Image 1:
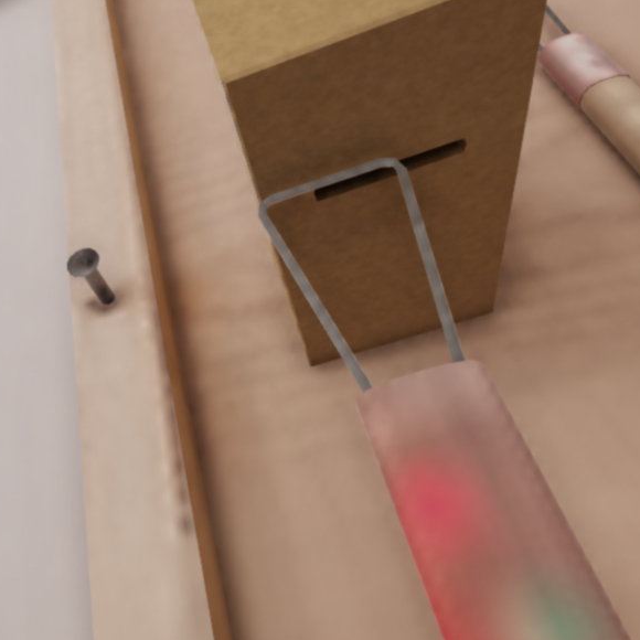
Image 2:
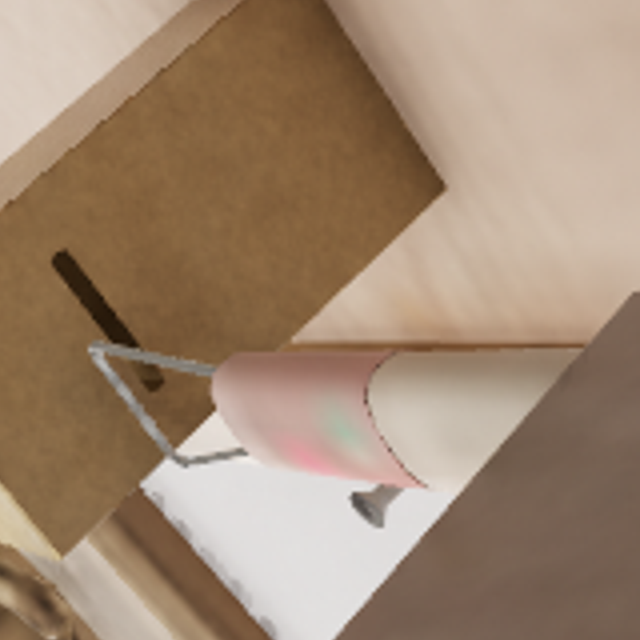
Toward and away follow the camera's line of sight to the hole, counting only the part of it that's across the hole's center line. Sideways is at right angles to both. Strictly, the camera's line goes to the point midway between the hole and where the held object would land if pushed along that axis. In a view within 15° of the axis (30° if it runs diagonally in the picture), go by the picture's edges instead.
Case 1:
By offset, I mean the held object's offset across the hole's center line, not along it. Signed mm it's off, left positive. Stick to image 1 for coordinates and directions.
8.8 mm
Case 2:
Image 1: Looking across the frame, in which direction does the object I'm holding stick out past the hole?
To the left.
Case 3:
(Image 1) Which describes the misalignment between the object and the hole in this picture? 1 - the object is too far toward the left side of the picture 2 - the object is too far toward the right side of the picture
1
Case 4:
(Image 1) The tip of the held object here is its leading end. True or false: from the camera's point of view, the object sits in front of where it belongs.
True
